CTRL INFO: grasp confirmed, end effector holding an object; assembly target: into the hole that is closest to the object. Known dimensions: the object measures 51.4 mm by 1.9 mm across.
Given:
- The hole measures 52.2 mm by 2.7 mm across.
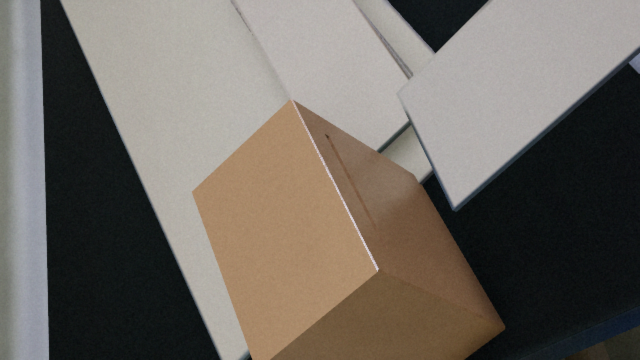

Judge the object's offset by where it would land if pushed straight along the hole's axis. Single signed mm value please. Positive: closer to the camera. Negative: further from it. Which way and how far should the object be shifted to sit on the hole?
5
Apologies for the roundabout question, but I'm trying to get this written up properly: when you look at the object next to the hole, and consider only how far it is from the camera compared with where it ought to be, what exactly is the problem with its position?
It's too far from the camera
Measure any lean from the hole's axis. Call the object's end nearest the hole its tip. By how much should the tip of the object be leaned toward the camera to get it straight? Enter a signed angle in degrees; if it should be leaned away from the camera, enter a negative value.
10°
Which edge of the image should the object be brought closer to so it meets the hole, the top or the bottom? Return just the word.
top
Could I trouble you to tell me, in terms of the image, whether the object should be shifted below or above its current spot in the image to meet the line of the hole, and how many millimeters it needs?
Above, 5 mm
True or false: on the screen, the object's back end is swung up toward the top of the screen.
True
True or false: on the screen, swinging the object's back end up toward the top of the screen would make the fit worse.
True
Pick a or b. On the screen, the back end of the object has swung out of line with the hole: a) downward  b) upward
b
